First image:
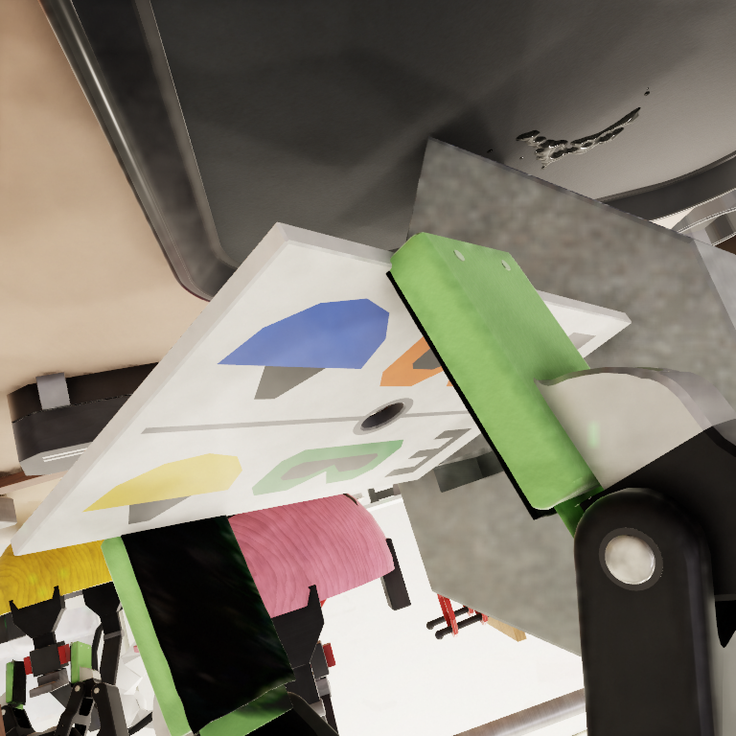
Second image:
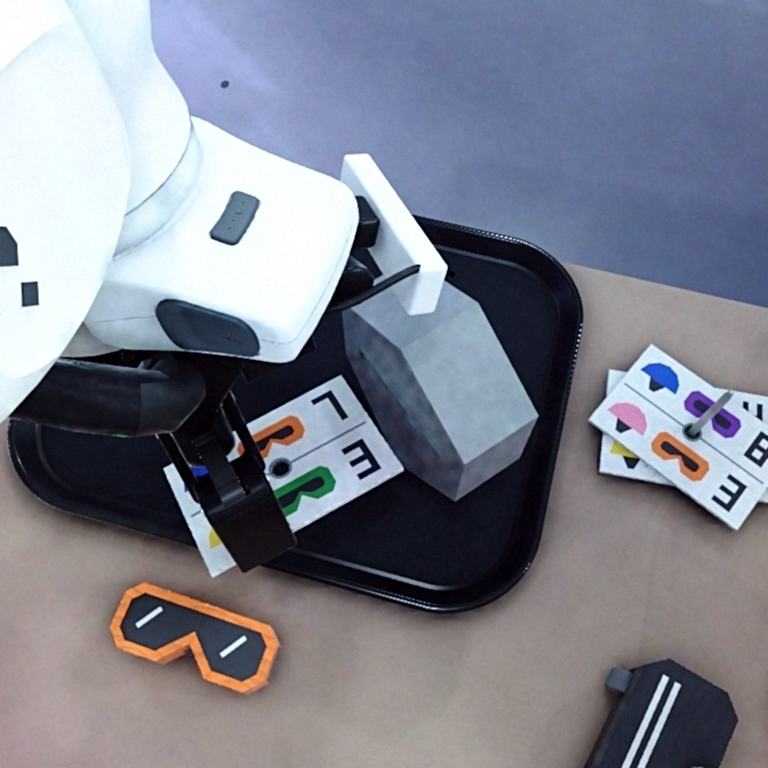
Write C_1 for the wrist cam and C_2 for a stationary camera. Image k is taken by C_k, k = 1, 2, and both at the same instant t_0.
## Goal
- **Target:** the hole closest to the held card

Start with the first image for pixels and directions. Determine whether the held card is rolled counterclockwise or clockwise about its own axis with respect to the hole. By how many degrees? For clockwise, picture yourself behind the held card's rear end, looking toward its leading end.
counterclockwise, 13°
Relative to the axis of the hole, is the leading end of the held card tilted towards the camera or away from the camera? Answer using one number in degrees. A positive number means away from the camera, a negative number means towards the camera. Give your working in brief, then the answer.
If it were straight, the held card would be seen about 30° from end-on
It's seen about 27° from end-on
Its rear end leans 30 - 27 = 3° towards the camera, so its leading end points away from the camera
Answer: 3
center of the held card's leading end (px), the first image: (510, 404)
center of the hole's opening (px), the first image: (542, 441)
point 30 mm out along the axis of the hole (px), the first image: (482, 455)
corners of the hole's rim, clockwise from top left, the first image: (432, 467), (673, 374), (687, 407), (441, 493)
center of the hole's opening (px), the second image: (398, 403)
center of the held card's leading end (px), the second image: (371, 420)
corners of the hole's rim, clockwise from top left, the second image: (358, 346), (440, 457), (439, 462), (358, 353)
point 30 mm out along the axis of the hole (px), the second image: (351, 432)
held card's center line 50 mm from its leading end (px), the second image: (289, 465)
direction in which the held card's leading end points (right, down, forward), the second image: [0.87, -0.46, 0.18]
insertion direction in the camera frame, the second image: [0.83, -0.51, 0.23]
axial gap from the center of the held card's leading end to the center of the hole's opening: 15.3 mm
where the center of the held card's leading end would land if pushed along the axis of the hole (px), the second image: (394, 406)
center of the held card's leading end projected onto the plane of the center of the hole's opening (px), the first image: (539, 400)
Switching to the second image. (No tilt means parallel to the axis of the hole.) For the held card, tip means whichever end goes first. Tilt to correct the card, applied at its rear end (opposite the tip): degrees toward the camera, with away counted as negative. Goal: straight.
3°
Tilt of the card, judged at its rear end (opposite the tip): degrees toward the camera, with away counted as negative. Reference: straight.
-3°
